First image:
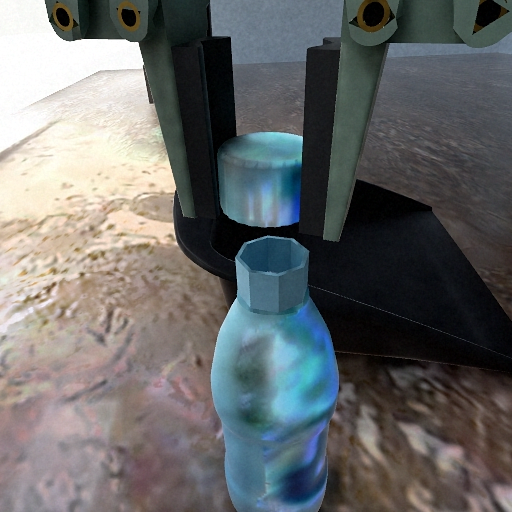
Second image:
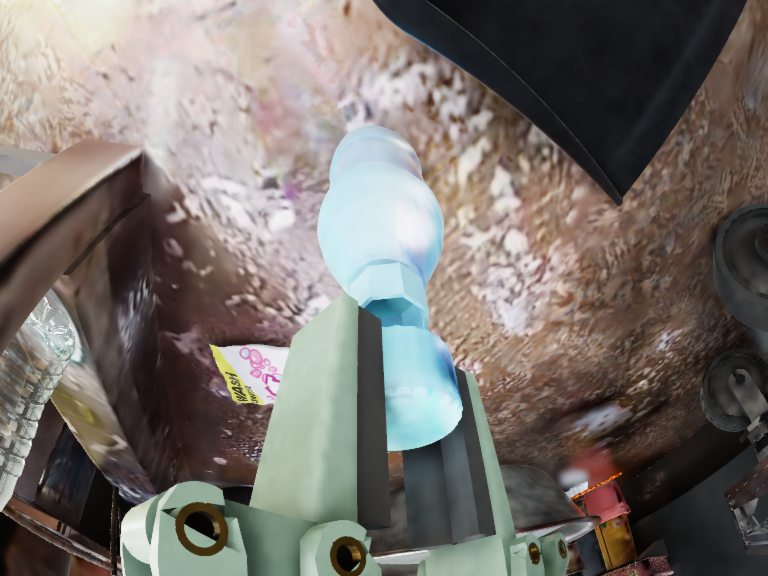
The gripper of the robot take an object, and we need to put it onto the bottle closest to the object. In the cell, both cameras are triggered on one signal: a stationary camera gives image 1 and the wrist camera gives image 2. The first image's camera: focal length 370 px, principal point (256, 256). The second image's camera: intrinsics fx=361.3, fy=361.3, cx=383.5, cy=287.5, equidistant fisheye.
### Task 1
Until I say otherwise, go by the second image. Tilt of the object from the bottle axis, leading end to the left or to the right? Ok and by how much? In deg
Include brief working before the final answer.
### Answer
Leading end at (394, 364)
10 mm back along its center line: (397, 394)
If it were straight, that would be at (397, 393)
The difference has a component of 0.1 px to the right
At about 3.87 px/mm, that's 0.1 / 3.87 = 0.0 mm
Its rear end leans asin(0.0 / 10) = 0° that way
Answer: 0°
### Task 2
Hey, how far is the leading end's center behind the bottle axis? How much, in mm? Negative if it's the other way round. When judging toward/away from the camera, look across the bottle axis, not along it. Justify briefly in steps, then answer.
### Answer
The second image: leading end at (394, 364), bottle at (390, 324)
The first image: leading end at (267, 203), bottle at (272, 254)
Let g be the gap along the axis, d the offset away from the second image's camera, and s the offset to the right in the second image
s ≈ 0.0 mm
In the second image it looks 11.0 mm out along the axis: 0.7 g + 0.71 d = 11.0
In the first image it looks 16.9 mm out along the axis: 0.83 g - 0.47 d + 0.28 s = 16.9
Solving: g = 18.7 mm, d = -2.9 mm
Answer: -2.9
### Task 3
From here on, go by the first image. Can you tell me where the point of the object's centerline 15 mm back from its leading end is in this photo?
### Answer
(267, 160)
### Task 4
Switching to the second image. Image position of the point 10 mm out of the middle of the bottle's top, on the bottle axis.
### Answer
(392, 348)
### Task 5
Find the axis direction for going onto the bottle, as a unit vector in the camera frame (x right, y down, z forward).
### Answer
[-0.06, -0.62, 0.78]
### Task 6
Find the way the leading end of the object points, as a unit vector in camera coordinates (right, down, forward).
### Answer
[-0.06, -0.64, 0.77]
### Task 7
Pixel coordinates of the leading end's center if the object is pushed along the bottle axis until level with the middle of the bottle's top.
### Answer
(389, 318)
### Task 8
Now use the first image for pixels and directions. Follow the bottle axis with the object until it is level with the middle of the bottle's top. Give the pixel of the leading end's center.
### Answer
(268, 250)
